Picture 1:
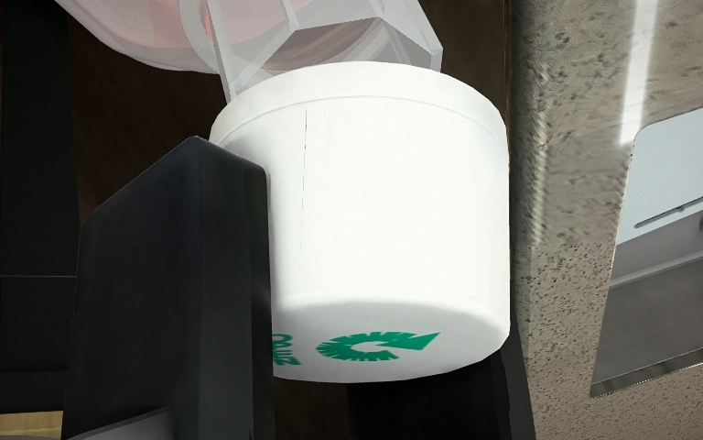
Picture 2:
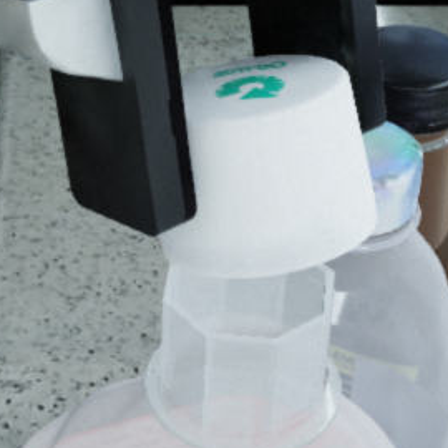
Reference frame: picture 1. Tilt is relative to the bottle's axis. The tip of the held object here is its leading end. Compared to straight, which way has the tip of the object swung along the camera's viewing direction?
Toward the camera

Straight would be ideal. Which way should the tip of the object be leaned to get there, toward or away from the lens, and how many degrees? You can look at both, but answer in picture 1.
Away from the lens, 10.4°

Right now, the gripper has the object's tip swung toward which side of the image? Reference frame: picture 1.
Right

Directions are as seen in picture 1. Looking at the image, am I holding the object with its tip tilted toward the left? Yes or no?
No

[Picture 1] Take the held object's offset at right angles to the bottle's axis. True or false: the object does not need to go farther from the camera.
False

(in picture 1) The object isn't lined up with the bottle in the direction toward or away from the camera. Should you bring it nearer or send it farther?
Farther
